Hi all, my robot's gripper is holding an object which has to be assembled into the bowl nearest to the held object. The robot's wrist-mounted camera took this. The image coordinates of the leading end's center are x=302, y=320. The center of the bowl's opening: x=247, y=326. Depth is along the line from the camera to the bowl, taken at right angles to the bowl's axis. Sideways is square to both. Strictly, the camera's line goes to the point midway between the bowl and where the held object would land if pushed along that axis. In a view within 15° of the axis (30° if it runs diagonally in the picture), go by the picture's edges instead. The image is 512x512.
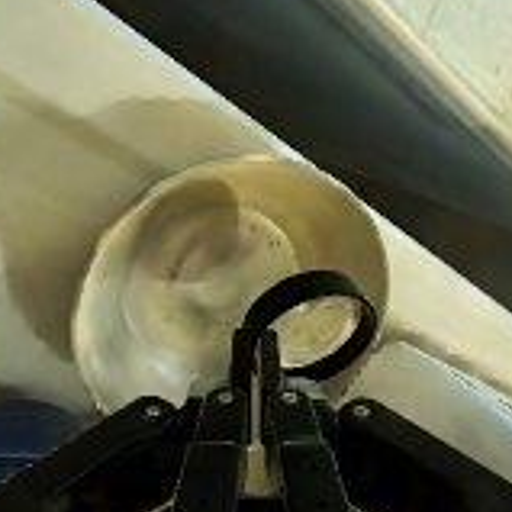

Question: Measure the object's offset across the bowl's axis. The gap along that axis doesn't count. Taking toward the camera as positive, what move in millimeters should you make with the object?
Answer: -2.8 mm
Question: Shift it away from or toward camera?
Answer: Away
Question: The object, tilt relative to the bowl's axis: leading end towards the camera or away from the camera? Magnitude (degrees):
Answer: Towards, 14.6 degrees
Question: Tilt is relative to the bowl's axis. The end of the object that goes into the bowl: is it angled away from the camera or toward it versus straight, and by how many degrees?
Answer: Toward the camera, 14.6°
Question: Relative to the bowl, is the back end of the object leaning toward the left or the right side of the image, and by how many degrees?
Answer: Toward the left side, 9.8 degrees
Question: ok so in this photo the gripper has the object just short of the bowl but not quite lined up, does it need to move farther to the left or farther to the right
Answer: farther to the left
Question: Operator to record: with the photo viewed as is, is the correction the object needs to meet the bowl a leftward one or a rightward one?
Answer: Leftward
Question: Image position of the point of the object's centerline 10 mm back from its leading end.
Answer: x=311, y=338
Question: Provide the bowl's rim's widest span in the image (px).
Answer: 320 px
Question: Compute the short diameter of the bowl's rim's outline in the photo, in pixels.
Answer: 274 px
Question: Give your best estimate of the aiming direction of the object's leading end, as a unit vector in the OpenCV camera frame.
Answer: [-0.30, -0.68, 0.67]
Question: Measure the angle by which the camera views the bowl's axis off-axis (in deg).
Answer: 32.3 degrees
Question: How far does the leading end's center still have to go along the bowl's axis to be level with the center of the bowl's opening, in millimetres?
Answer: Unclear from this far: about 15 to 36 mm. A closer look would settle it.
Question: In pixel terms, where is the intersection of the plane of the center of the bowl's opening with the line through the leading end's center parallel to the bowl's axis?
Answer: x=279, y=294
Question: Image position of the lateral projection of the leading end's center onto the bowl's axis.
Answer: x=266, y=355
